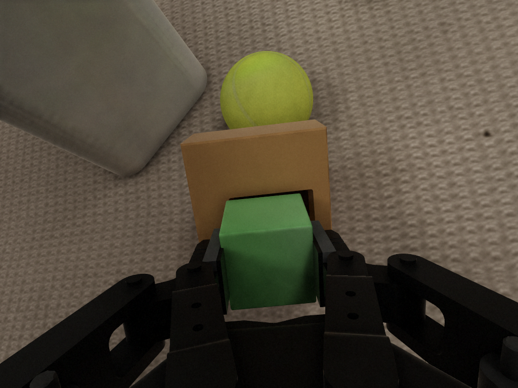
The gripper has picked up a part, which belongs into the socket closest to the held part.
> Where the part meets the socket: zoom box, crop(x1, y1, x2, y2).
crop(170, 140, 340, 310)
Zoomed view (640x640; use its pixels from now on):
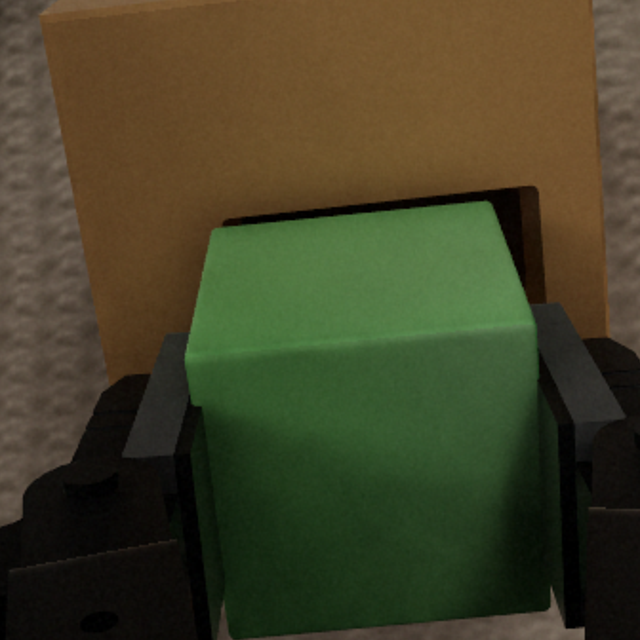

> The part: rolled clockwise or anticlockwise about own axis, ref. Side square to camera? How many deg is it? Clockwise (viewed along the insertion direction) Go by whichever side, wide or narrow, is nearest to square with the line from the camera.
1 degree anticlockwise

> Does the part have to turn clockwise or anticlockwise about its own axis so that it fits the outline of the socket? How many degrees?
1 degree anticlockwise

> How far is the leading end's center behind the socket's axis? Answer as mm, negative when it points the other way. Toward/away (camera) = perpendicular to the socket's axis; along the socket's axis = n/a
-2.2

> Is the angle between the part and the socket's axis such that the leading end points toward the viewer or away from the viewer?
Toward

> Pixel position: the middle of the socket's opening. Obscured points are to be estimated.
(394, 346)

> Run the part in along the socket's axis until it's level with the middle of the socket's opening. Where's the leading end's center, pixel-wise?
(363, 334)

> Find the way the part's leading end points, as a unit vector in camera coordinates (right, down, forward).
[-0.01, -0.35, 0.94]

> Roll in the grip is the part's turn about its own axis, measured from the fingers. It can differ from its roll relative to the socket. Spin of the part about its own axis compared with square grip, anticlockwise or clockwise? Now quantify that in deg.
1 degree anticlockwise

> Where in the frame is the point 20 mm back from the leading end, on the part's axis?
(369, 414)

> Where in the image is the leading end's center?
(364, 338)
